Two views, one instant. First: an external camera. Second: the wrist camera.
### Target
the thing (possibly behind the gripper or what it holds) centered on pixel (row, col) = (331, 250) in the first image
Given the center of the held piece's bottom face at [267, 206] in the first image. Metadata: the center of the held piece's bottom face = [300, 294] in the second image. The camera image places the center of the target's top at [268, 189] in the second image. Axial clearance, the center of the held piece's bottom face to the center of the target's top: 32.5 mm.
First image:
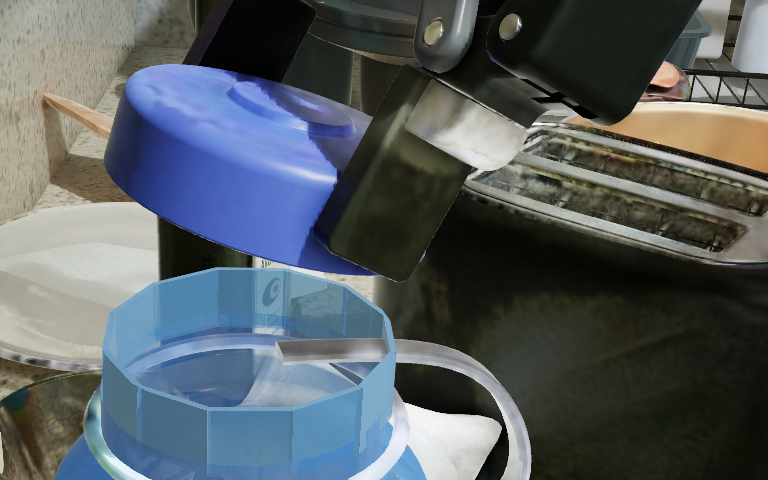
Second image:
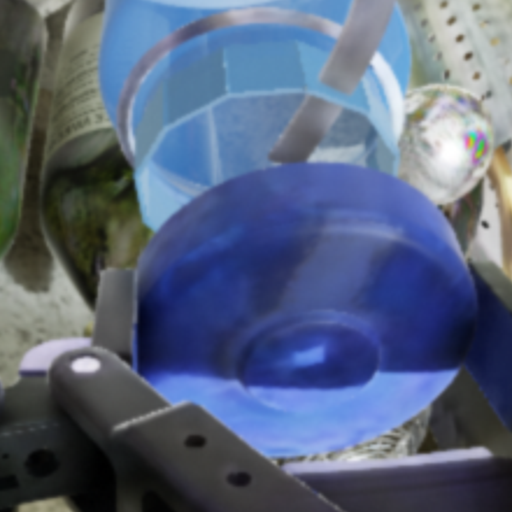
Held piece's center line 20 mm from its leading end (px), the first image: [291, 118]
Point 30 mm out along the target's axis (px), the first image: [252, 211]
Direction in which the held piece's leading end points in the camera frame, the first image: [-0.28, 0.92, 0.29]
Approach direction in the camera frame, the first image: [-0.06, 0.90, 0.43]
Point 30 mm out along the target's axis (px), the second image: [280, 289]
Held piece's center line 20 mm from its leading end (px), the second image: [313, 359]
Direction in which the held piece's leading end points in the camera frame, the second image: [-0.04, -0.54, 0.84]
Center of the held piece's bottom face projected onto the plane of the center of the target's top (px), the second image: [284, 184]
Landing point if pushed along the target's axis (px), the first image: [264, 337]
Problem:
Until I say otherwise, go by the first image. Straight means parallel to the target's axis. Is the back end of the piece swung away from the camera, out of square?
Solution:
Yes
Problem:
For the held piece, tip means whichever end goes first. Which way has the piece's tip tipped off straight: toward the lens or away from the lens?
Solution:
Toward the lens, by 6°.
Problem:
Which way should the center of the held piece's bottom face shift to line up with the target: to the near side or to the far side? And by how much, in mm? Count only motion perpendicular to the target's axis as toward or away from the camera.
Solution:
Far side, 2.7 mm
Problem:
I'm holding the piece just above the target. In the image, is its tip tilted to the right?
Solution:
No
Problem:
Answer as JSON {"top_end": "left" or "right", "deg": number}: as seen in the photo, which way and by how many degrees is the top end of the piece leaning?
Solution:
{"top_end": "right", "deg": 13}
